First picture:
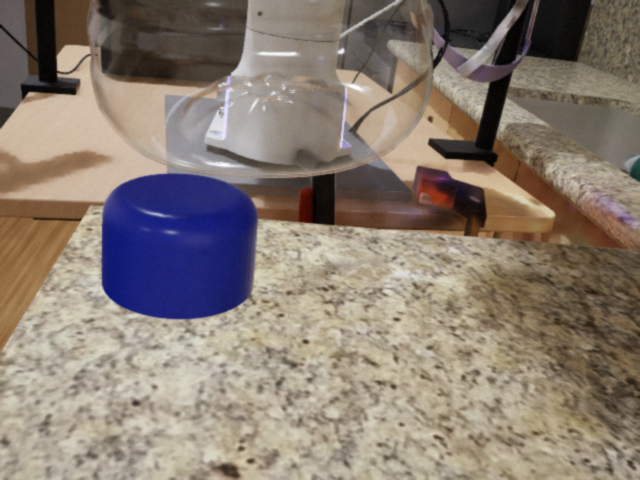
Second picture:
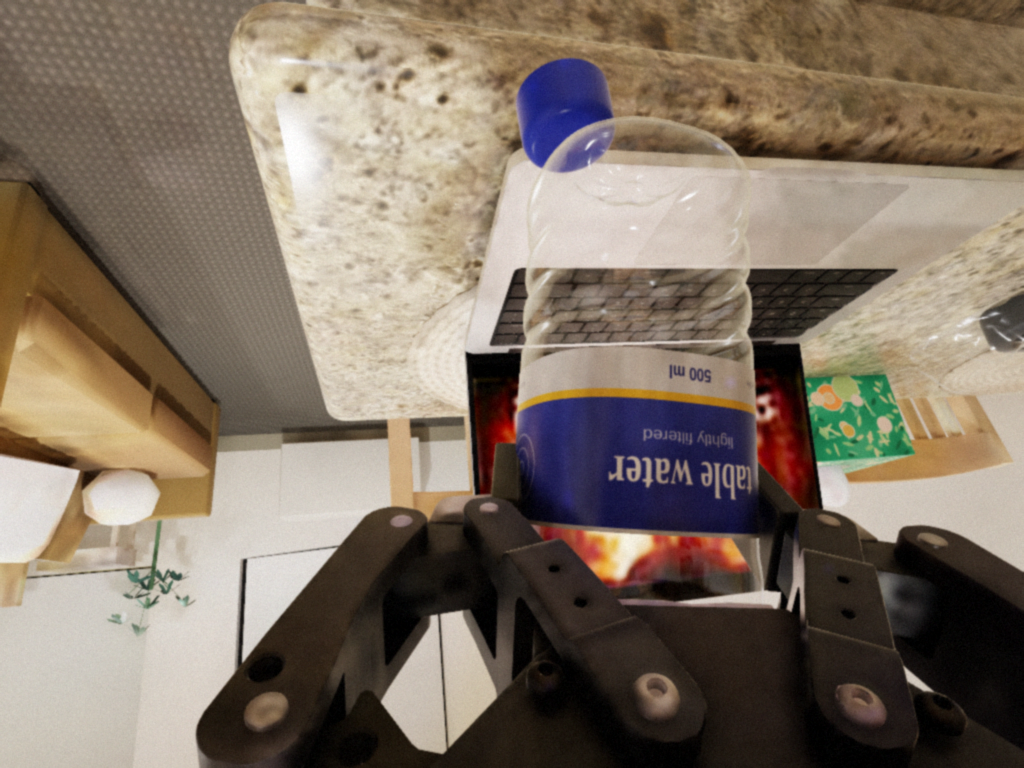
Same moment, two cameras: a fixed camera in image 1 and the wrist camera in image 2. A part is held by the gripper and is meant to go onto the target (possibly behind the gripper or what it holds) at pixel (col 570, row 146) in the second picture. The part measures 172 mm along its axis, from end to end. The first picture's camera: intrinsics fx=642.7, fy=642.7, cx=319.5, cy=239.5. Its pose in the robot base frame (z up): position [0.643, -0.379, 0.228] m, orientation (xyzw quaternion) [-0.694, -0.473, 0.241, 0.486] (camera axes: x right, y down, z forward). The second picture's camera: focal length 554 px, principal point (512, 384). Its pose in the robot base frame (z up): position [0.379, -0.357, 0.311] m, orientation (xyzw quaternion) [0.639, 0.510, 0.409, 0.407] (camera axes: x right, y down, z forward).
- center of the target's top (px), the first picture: (183, 192)
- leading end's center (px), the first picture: (269, 121)
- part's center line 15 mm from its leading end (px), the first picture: (266, 48)
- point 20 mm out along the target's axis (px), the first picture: (187, 92)
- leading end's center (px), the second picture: (632, 169)
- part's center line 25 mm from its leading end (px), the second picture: (631, 244)
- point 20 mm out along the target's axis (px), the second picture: (579, 197)
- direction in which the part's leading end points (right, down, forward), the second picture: [0.06, -0.98, 0.20]
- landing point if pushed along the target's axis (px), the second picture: (624, 133)
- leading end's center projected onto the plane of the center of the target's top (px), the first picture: (262, 186)

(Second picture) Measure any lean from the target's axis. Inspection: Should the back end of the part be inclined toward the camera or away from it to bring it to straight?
The back end should be inclined 6° toward the camera.

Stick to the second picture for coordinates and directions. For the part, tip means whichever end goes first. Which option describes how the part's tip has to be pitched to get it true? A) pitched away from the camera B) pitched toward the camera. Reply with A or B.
A

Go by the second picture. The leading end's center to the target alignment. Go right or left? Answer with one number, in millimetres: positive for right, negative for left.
-17.4

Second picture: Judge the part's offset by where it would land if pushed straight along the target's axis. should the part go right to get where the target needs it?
no

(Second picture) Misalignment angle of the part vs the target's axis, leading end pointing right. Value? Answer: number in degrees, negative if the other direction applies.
11

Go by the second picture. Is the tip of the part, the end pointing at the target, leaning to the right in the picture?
Yes
